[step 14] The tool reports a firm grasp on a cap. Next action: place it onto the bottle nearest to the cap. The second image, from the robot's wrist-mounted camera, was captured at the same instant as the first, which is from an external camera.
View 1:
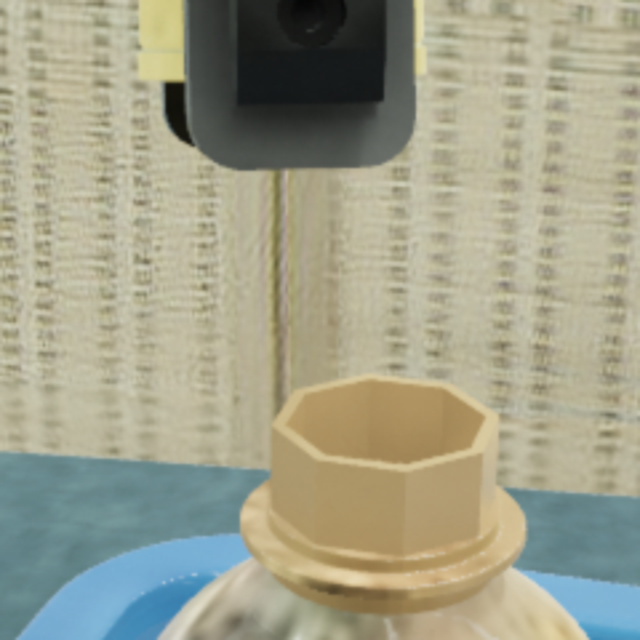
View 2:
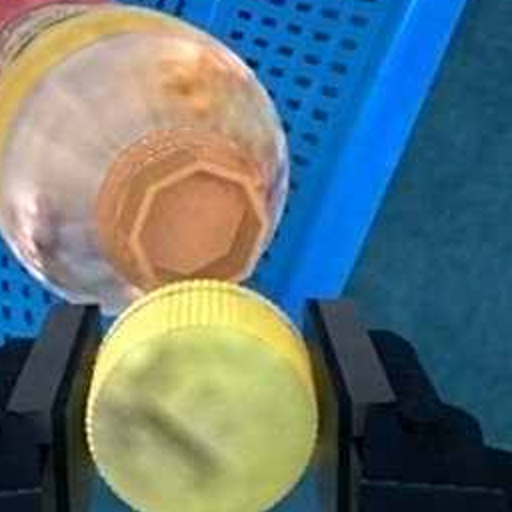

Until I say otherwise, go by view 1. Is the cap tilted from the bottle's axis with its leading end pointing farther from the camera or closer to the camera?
closer
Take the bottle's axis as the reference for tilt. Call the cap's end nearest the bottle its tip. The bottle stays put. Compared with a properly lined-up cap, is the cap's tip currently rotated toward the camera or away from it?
The tip is rotated 15° toward the camera.
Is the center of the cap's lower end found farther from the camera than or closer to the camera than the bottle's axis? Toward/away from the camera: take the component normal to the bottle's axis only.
farther
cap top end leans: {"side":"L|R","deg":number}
{"side":"L","deg":2}
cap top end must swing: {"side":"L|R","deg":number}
{"side":"R","deg":2}
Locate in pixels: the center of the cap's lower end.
(282, 76)
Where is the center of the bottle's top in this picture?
(385, 420)
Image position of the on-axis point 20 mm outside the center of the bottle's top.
(391, 248)
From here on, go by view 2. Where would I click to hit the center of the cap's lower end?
(203, 382)
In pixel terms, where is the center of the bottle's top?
(200, 232)
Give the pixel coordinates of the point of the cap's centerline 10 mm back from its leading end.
(203, 415)
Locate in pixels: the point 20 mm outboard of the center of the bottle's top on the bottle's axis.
(235, 268)
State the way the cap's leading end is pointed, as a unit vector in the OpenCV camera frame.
[-0.03, -0.23, 0.97]
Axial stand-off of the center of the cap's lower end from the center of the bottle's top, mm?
35.9 mm
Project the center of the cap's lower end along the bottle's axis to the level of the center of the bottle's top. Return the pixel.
(145, 297)
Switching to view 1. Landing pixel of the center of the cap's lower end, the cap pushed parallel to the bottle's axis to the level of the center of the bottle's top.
(278, 386)
